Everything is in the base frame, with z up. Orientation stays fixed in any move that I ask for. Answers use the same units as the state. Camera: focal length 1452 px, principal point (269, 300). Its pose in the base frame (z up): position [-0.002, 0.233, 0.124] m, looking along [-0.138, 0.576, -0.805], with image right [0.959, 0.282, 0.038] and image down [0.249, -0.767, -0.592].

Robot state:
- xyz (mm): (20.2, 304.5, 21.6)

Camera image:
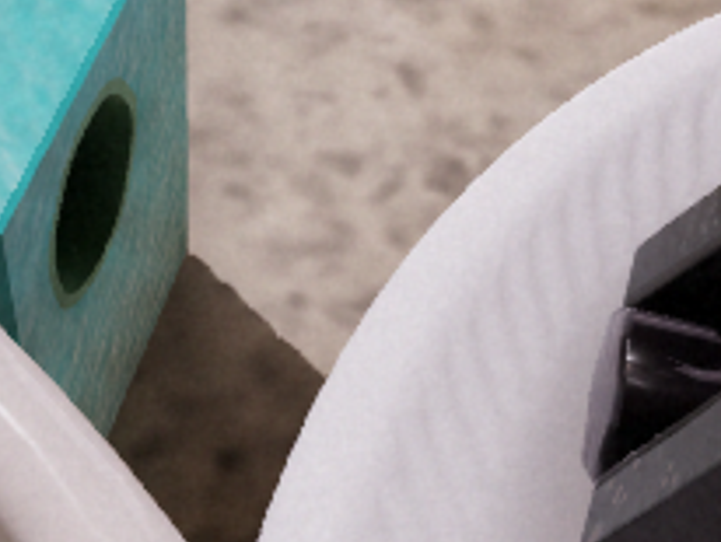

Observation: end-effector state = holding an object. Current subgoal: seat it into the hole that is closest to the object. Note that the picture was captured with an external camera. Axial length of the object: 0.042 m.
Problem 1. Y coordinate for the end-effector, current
304.5
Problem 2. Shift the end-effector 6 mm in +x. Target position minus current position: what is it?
(6.0, 0.0, 0.0)
